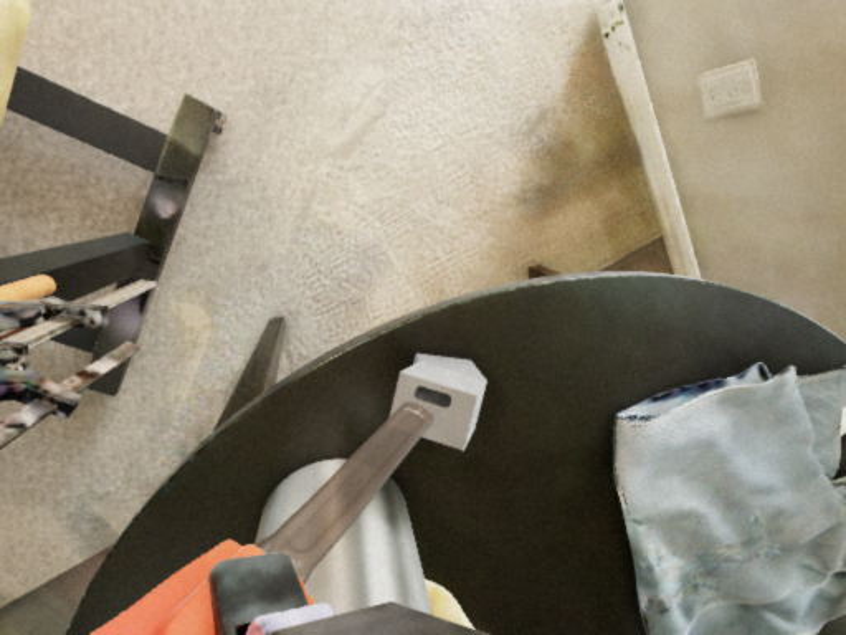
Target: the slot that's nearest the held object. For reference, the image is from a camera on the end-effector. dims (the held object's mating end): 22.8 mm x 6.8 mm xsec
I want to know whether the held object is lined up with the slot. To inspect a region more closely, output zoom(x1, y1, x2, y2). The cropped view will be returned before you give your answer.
zoom(340, 360, 510, 530)
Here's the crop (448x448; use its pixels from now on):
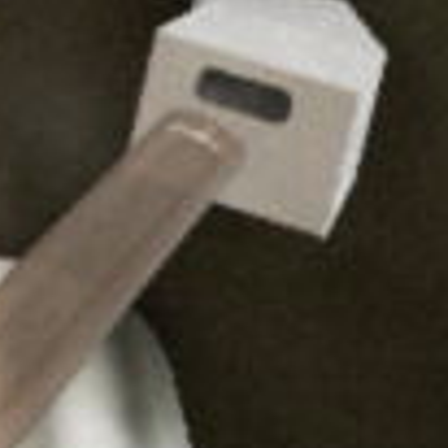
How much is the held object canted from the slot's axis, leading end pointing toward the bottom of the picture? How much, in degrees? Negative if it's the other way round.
-1
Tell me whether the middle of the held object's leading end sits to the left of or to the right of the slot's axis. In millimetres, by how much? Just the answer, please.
7.3 mm left
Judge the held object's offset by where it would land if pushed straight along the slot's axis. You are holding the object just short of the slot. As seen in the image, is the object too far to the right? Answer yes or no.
No
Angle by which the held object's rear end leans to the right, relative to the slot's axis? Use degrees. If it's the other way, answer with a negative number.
1
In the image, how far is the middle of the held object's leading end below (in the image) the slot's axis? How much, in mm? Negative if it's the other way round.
9.2
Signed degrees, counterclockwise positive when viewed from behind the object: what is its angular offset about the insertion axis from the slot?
-13
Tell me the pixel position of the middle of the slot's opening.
(243, 95)
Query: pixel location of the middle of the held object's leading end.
(213, 131)
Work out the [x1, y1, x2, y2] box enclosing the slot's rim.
[192, 63, 295, 127]
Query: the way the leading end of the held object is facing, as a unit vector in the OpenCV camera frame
[0.25, -0.07, 0.97]
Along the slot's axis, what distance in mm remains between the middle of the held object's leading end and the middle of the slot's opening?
Can't tell exactly from this far: probably 0 to 15 mm. A closer look would help.
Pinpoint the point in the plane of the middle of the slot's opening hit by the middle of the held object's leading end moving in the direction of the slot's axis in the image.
(215, 129)
